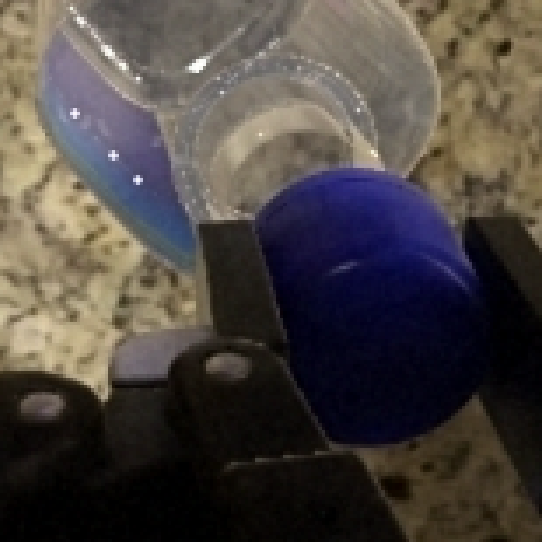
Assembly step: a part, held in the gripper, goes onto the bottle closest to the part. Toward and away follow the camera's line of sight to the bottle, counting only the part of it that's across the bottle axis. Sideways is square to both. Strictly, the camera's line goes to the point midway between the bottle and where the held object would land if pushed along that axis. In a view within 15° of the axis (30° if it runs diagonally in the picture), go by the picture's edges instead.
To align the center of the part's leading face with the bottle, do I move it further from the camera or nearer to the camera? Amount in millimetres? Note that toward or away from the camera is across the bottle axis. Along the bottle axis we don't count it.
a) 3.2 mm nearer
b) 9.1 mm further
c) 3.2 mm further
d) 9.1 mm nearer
d

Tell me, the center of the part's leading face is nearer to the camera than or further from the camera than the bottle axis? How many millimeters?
further, 9.1 mm

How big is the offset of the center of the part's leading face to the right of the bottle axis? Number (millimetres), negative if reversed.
0.9

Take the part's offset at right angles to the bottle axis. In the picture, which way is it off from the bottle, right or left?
right
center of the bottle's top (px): (302, 204)
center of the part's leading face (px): (346, 267)
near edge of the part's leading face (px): (295, 180)
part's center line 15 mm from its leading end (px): (367, 325)
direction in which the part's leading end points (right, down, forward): [-0.03, -0.34, 0.94]
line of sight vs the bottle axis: 24°
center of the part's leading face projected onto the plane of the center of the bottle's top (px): (337, 252)
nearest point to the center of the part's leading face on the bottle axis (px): (309, 217)
